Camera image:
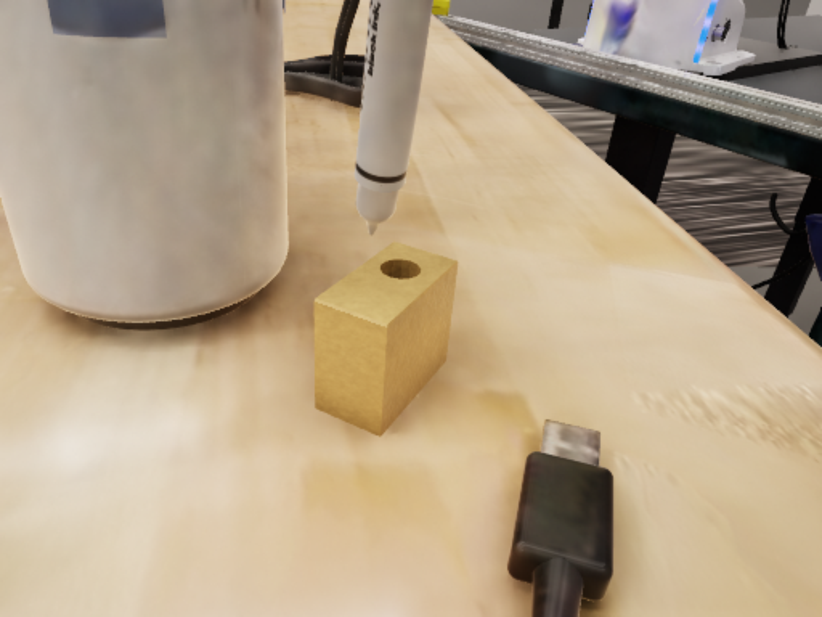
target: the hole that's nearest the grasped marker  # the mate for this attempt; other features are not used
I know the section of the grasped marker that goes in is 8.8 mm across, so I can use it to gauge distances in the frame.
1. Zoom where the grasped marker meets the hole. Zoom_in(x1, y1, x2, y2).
zoom_in(170, 70, 430, 330)
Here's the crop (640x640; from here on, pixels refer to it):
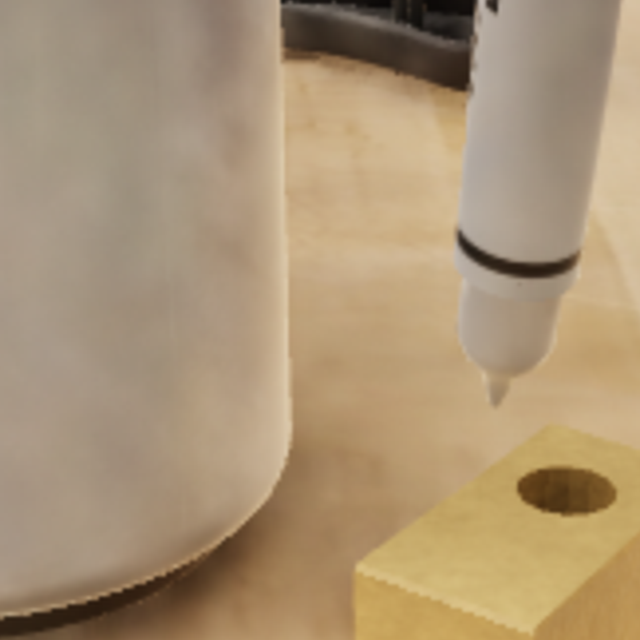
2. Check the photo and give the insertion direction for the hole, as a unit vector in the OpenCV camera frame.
[-0.07, 0.85, 0.53]
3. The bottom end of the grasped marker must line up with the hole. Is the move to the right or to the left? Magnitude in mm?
Right, 7.0 mm
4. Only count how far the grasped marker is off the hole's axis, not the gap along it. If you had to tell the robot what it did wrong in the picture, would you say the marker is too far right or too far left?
I'd say it's too far left.
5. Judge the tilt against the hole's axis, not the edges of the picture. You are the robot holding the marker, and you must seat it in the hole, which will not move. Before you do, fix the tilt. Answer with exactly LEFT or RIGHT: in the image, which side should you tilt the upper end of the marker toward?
LEFT
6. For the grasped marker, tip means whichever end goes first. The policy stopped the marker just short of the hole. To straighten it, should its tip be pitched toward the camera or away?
Its tip should be pitched toward the camera.
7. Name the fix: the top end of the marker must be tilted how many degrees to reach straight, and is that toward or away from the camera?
13 degrees away from the camera
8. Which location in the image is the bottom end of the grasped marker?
[495, 405]
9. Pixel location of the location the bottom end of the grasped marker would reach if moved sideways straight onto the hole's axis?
[572, 411]
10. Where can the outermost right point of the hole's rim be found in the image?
[618, 493]
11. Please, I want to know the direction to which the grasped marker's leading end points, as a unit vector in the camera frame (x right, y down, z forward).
[-0.16, 0.70, 0.69]
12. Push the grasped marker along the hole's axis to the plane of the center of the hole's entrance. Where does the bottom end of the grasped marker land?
[491, 483]
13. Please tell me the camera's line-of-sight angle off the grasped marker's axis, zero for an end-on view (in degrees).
52°
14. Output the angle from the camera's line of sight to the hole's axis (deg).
62°
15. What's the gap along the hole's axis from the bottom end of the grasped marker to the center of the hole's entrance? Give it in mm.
8.0 mm
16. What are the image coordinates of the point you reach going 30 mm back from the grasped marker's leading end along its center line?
[539, 96]
